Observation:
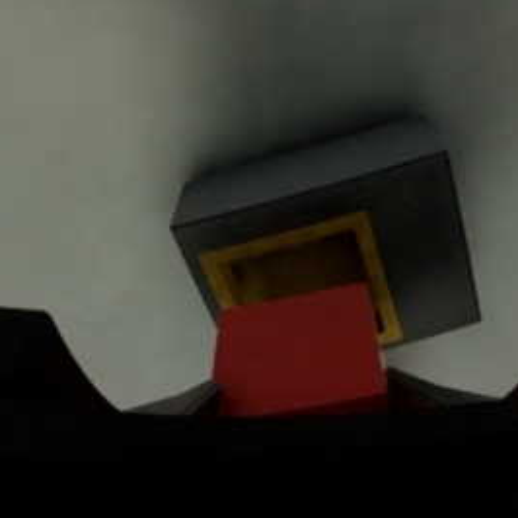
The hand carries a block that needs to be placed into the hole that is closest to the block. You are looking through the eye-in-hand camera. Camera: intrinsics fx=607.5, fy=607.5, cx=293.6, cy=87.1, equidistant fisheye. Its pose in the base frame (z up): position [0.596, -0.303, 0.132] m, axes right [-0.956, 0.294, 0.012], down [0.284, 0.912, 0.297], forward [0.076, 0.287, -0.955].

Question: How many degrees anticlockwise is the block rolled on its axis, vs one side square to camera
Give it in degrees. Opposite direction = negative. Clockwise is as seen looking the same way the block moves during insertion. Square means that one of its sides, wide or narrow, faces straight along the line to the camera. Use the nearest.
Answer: 11
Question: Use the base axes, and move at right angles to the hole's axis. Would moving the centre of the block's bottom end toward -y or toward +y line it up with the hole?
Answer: -y
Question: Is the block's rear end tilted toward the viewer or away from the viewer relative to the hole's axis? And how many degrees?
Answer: 2° away
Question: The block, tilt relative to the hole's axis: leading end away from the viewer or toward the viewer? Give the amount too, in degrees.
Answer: 2° toward
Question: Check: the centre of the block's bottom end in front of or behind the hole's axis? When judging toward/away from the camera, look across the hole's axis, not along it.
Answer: Behind
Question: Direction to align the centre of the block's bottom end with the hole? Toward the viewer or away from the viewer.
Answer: Toward
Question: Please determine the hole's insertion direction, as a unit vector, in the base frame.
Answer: [0.00, 0.00, -1.00]
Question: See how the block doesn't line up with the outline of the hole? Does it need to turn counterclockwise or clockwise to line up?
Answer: counterclockwise
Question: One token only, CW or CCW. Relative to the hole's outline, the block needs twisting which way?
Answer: CCW
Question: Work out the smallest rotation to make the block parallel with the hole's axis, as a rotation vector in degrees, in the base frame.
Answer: [2, 0, 0]
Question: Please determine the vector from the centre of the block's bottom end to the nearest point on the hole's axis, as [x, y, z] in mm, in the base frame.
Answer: [-0.1, -2.0, 0.0]
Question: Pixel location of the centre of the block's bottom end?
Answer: (308, 347)
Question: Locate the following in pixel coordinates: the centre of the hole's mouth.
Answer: (304, 300)
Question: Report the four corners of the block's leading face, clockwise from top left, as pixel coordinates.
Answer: (219, 309), (365, 280), (388, 379), (259, 402)
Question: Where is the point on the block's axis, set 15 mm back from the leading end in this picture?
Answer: (310, 386)
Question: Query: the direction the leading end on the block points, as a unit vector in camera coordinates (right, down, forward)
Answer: [-0.02, -0.33, 0.94]
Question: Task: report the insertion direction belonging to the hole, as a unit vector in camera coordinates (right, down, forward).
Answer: [-0.01, -0.30, 0.95]
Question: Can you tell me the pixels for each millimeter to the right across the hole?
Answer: 3.3
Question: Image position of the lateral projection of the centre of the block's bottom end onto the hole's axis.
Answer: (306, 343)
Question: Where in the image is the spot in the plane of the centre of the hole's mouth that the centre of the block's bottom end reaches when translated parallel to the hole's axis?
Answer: (306, 305)
